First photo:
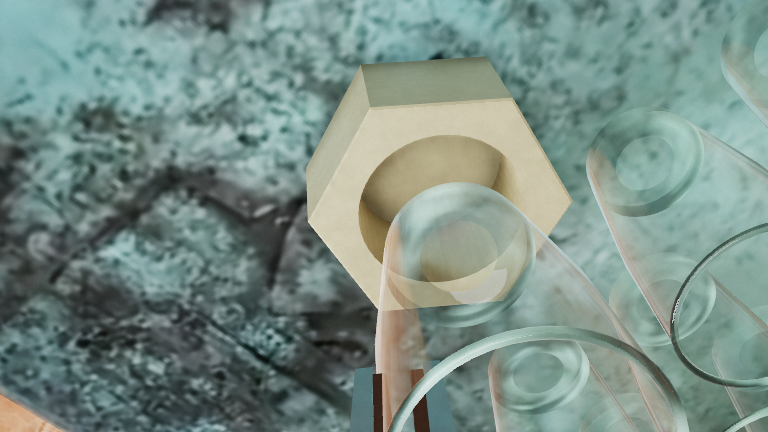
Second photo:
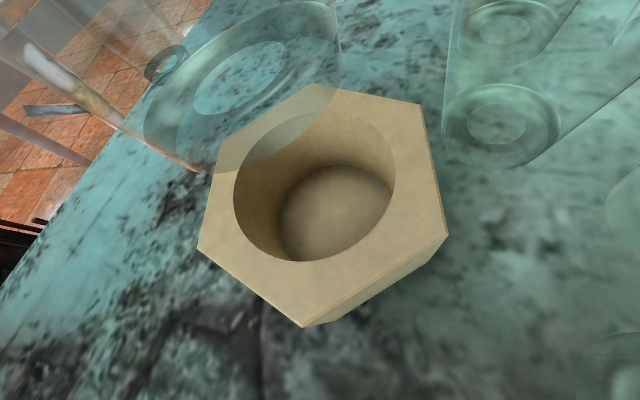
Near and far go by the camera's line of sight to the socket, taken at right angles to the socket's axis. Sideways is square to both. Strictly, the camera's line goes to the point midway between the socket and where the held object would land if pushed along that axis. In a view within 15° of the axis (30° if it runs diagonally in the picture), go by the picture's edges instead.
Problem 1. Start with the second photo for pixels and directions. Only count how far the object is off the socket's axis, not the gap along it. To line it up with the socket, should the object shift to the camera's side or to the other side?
the camera's side
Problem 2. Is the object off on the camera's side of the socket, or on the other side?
the other side
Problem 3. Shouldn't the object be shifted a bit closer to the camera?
Yes
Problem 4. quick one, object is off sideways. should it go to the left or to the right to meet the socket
to the right
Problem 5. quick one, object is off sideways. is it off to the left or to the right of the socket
to the left
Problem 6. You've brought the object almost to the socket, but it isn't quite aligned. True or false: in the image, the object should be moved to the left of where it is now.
False
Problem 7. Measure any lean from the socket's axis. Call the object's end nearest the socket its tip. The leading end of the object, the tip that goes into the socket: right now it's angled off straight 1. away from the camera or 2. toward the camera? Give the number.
2
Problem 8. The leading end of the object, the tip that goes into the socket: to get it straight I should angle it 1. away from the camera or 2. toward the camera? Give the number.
1
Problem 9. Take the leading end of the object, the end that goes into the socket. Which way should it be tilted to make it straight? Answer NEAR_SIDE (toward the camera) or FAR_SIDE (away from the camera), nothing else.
FAR_SIDE
